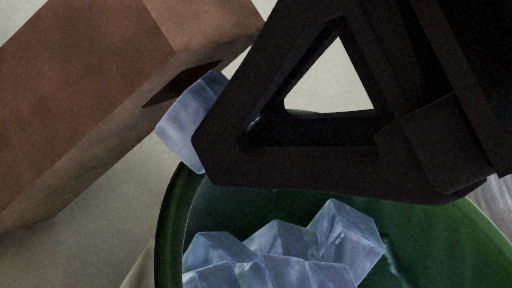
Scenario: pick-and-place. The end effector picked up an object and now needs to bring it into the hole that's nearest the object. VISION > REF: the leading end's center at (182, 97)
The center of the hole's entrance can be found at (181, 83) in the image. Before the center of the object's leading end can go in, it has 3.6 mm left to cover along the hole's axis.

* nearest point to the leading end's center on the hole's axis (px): (189, 95)
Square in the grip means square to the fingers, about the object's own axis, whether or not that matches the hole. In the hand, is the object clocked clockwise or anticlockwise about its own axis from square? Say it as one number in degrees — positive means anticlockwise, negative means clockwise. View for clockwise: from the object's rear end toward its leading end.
3
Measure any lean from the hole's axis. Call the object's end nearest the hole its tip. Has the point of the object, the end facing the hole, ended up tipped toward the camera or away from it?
Toward the camera
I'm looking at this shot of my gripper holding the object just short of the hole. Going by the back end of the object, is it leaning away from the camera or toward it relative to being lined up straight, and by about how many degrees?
Away from the camera, 8°
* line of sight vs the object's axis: 86°
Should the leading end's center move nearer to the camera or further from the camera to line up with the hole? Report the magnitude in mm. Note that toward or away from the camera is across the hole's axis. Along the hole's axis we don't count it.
2.6 mm further
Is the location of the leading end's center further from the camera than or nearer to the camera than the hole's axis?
nearer
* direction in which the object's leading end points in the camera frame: [-0.71, -0.70, 0.03]
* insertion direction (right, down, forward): [-0.53, -0.83, 0.17]
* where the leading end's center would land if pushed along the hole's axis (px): (174, 85)
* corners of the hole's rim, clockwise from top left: (137, 109), (182, 70), (225, 58), (181, 97)
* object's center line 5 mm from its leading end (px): (195, 110)
